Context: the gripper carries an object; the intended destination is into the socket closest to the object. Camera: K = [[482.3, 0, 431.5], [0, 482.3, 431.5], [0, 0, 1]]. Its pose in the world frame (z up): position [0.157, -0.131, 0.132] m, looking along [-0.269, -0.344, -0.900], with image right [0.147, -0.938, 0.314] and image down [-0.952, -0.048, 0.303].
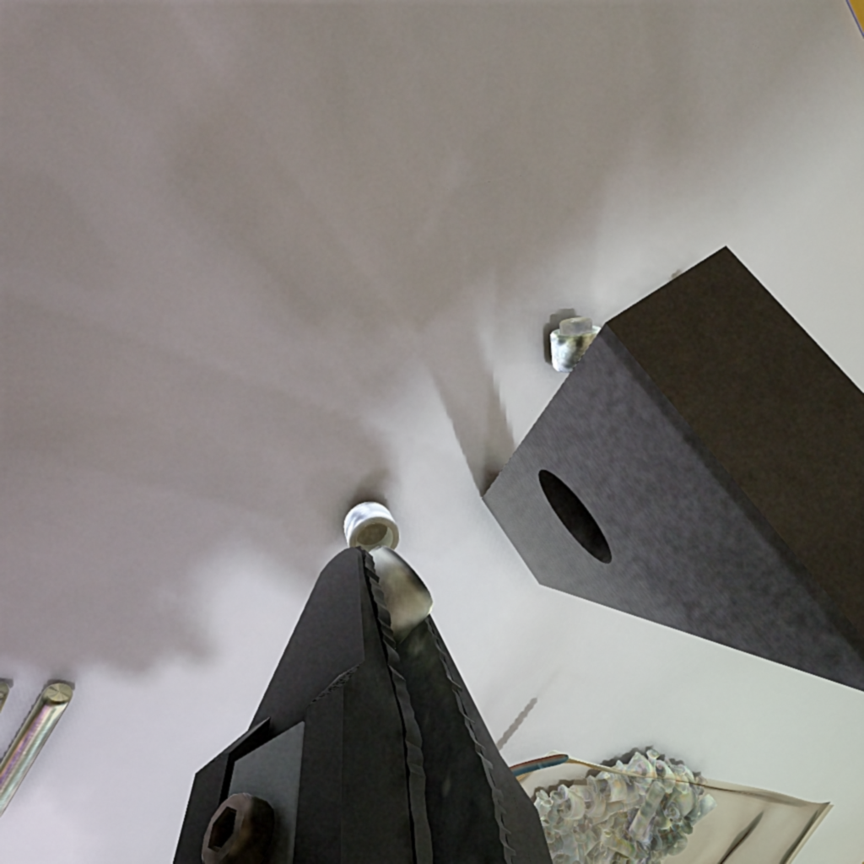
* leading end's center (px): (409, 572)
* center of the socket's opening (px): (572, 515)
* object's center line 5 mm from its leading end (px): (388, 592)
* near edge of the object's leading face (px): (413, 565)
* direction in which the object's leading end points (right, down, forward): [0.73, -0.58, 0.36]
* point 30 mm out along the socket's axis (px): (411, 626)
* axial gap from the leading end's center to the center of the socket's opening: 26.9 mm
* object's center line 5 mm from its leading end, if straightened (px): (385, 588)
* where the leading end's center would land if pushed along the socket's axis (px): (533, 489)
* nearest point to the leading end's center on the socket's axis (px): (428, 614)
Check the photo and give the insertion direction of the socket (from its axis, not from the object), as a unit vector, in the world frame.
[0.60, -0.80, 0.00]
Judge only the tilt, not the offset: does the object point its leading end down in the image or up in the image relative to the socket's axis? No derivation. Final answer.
up
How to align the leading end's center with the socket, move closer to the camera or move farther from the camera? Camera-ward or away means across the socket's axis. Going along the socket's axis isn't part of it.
closer
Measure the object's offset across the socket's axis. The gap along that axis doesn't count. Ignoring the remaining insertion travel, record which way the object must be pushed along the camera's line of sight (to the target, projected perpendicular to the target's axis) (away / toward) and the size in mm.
Toward, 11.2 mm
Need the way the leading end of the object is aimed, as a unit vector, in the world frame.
[0.56, -0.78, -0.27]
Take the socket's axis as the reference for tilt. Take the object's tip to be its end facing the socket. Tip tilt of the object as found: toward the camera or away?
As found, the tip is tilted 13° away from the camera.
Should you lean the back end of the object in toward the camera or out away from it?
away
